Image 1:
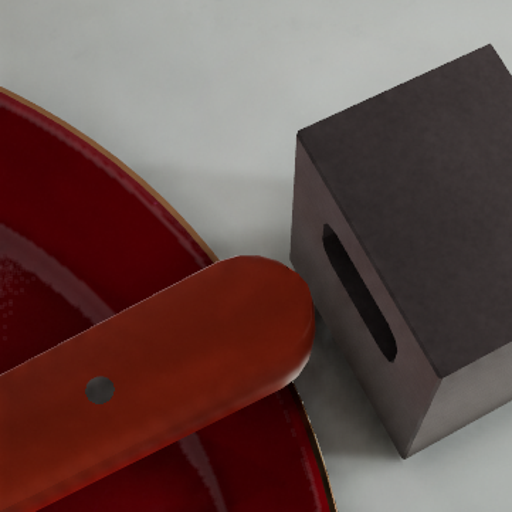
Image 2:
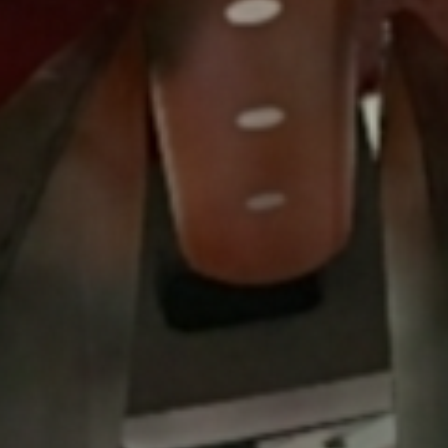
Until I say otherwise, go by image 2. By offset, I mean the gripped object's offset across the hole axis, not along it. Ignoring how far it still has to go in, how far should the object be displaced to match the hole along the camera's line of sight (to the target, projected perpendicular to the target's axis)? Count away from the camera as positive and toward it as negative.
-3.4 mm

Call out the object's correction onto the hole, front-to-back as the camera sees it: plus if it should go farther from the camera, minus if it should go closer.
-3.4 mm

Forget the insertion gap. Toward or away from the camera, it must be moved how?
Toward the camera

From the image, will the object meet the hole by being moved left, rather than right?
Yes

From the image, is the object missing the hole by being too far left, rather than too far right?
No

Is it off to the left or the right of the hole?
right
